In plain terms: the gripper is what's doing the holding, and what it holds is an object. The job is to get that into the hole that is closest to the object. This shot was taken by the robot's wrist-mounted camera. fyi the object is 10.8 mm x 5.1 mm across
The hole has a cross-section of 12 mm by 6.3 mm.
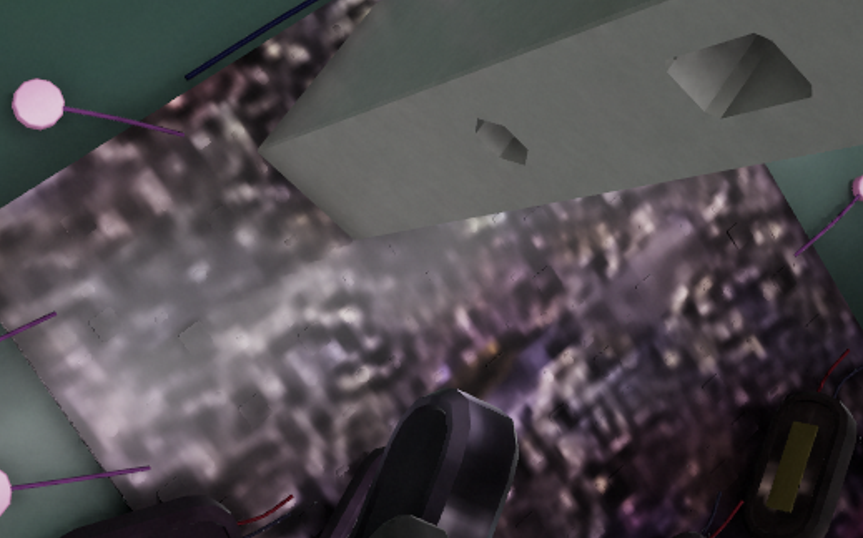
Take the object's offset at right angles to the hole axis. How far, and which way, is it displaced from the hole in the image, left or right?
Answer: 2 mm left

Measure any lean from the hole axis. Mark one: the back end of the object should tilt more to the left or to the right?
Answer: left

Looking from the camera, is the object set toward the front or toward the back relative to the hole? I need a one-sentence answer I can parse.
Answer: It is set toward the back.

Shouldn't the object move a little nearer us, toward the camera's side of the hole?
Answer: Yes

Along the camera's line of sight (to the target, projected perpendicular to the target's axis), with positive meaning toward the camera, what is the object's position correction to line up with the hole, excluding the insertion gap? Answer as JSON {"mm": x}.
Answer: {"mm": 3}

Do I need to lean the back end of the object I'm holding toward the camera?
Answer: Yes.

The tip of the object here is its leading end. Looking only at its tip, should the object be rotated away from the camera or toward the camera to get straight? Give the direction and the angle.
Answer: Away from the camera, 9°
